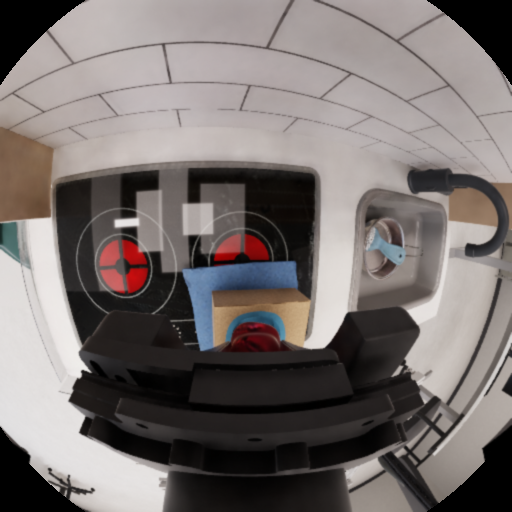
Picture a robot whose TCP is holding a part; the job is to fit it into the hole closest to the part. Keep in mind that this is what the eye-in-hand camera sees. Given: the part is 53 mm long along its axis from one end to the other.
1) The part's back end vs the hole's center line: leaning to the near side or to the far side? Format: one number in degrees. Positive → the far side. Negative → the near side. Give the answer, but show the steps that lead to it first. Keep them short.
Leading end at (254, 339)
10 mm back along its center line: (254, 347)
If it were straight, that would be at (257, 345)
The difference has a component of 0.1 px to the far side
At about 0.99 px/mm, that's 0.1 / 0.99 = 0.1 mm
Its back end leans asin(0.1 / 10) = 1° that way, so its leading end points to the near side
Final answer: 1
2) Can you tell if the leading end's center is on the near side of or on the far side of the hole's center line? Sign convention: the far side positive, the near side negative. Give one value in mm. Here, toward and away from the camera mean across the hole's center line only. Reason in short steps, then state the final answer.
Leading end at (254, 339), hole at (256, 338)
Gap along the axis ≈ 5.6 mm
Pushed straight in, it lands at (253, 335)
Its miss has a component of 3.5 px to the near side
Scale that way ≈ 0.95 px/mm
Offset = 3.5 / 0.95 = 3.7 mm
Final answer: -3.7
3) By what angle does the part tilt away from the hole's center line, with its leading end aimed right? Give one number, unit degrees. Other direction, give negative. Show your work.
Leading end at (254, 339)
10 mm back along its center line: (254, 347)
If it were straight, that would be at (257, 345)
The difference has a component of 3.2 px left
At about 1.28 px/mm, that's 3.2 / 1.28 = 2.5 mm
Its back end leans asin(2.5 / 10) = 14° that way, so its leading end points right
Final answer: 14
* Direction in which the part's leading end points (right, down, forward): [-0.01, -0.29, 0.96]
